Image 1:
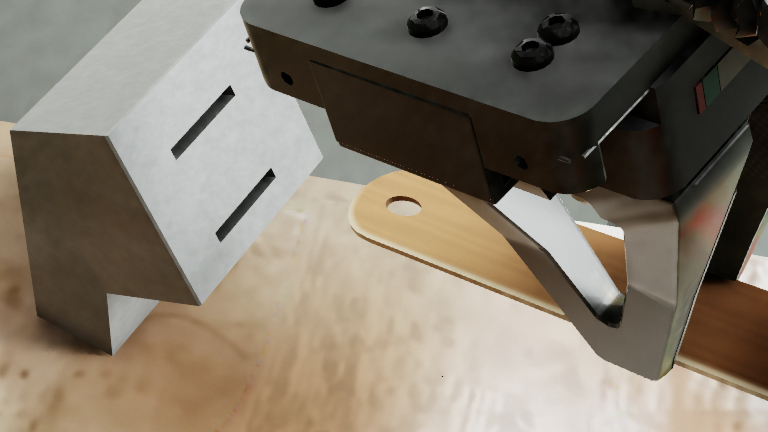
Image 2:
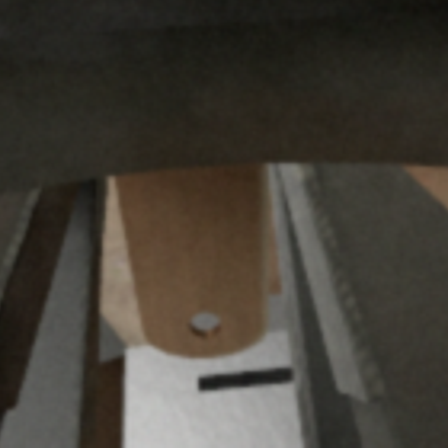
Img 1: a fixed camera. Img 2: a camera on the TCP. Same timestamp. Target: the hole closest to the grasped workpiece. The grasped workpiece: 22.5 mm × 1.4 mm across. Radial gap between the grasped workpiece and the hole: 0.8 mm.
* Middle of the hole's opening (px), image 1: (246, 204)
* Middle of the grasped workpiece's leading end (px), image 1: (361, 192)
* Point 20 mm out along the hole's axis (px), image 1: (311, 210)
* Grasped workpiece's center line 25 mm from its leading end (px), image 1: (445, 223)
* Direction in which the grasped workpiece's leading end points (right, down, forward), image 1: [-0.72, -0.28, 0.63]
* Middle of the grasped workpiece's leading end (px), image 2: (208, 354)
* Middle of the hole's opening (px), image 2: (252, 378)
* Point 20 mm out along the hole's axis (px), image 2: (233, 350)
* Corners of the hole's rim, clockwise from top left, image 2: (198, 376), (306, 365), (307, 380), (198, 392)
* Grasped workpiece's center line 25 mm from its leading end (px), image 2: (202, 288)
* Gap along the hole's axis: 35.5 mm
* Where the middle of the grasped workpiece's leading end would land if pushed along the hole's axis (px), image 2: (244, 405)
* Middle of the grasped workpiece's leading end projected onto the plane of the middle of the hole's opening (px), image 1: (242, 182)
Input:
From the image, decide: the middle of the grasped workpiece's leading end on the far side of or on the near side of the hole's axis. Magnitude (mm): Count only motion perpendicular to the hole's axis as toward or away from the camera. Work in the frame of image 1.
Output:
Near side, 2.0 mm
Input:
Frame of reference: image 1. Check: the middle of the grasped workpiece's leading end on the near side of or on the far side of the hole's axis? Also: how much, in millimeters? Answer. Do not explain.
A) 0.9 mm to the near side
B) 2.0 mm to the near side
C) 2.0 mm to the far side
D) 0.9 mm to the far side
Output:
B
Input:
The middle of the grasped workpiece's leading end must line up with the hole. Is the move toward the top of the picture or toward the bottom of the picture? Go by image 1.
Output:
Down
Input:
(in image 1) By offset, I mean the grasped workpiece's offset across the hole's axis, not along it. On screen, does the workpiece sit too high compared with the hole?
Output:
Yes
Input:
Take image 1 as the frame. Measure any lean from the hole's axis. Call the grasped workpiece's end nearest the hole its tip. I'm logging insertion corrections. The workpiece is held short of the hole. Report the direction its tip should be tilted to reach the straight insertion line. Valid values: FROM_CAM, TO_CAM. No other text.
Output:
TO_CAM
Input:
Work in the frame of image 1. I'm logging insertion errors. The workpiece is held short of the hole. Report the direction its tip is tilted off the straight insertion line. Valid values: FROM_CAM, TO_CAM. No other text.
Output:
FROM_CAM
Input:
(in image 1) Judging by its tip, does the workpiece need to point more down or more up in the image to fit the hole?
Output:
down
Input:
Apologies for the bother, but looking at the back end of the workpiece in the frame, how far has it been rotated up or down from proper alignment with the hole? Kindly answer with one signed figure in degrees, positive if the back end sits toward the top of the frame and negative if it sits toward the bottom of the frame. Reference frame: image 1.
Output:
-12°
